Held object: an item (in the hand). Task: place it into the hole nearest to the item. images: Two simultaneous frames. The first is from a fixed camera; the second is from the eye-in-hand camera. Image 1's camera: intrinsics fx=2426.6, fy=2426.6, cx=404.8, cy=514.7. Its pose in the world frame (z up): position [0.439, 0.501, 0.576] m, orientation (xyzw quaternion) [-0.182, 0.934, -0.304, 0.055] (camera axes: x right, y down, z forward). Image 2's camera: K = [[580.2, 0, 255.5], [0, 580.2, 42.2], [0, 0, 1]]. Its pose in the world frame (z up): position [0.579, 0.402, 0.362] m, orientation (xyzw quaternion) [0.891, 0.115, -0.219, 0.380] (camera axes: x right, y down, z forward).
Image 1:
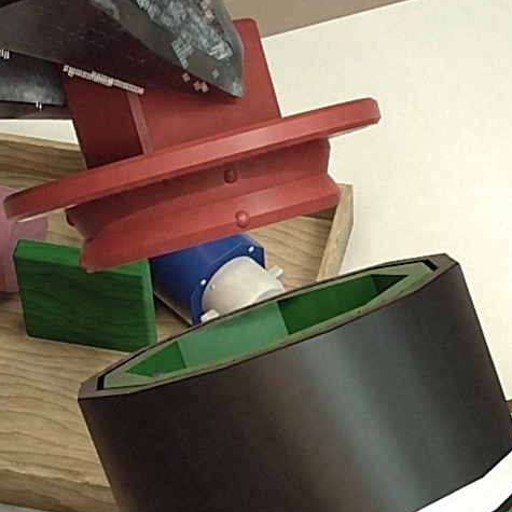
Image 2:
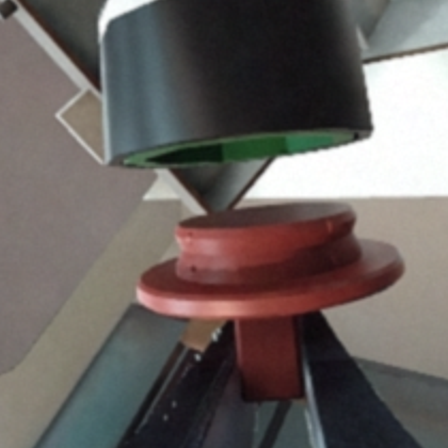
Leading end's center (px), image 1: (214, 238)
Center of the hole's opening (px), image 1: (266, 323)
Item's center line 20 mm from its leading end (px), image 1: (178, 108)
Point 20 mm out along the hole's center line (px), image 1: (221, 197)
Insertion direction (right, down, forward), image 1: [0.33, 0.92, 0.22]
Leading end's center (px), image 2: (265, 214)
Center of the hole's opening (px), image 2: (241, 151)
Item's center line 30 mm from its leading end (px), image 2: (279, 357)
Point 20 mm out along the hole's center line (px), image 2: (251, 242)
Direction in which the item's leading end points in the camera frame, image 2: [-0.10, -0.98, 0.17]
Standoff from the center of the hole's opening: 14.4 mm
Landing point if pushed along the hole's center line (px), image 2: (257, 149)
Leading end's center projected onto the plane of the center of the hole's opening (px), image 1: (247, 328)

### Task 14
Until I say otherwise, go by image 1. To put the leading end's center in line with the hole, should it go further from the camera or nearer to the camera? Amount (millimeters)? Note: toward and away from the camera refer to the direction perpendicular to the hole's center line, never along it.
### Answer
Nearer, 2.2 mm

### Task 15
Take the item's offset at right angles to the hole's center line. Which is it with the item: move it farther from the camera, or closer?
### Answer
Move it closer to the camera, 2.2 mm.

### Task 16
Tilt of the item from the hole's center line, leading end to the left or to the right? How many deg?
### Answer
Left, 4 degrees

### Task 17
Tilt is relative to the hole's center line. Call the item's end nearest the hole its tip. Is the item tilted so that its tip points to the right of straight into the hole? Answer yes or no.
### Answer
no

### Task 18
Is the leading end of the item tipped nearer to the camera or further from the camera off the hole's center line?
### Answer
Nearer

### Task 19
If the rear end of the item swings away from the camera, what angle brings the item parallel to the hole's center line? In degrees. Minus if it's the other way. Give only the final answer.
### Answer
-4

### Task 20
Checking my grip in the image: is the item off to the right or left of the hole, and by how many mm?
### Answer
Left, 3.0 mm

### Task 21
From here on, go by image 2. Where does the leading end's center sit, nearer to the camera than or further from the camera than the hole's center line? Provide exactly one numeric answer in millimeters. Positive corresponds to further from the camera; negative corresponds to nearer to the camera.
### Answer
-0.1
